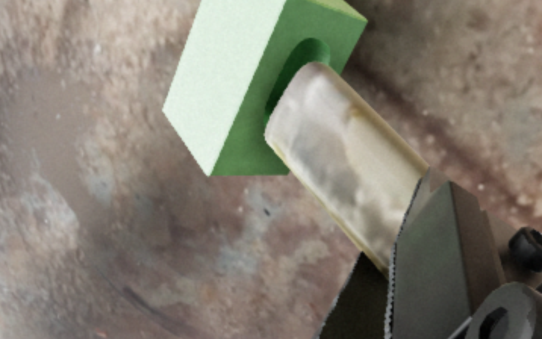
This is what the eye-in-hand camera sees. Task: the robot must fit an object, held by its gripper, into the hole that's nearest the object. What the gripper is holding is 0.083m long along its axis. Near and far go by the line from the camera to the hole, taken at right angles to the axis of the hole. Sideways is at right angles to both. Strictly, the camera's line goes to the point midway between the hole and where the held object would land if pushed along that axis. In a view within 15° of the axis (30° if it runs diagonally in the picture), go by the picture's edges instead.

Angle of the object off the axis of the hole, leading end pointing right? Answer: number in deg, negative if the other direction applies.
-1

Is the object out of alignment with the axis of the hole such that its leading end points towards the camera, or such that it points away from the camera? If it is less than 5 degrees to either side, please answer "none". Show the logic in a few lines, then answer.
If it were straight, the object would be seen about 47° from end-on
It's seen about 55° from end-on
Its tail end leans 55 - 47 = 8° away from the camera, so its leading end points towards the camera
Final answer: Towards

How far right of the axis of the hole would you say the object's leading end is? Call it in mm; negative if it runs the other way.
-2.8

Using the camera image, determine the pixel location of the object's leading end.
[293, 102]

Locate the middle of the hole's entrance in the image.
[296, 87]

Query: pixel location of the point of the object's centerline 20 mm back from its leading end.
[346, 157]

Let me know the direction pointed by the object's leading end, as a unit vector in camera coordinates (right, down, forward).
[-0.65, -0.67, 0.35]

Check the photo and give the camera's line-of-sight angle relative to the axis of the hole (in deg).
46

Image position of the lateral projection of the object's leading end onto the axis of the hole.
[302, 93]

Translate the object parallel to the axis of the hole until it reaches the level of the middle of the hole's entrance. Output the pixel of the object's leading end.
[288, 96]
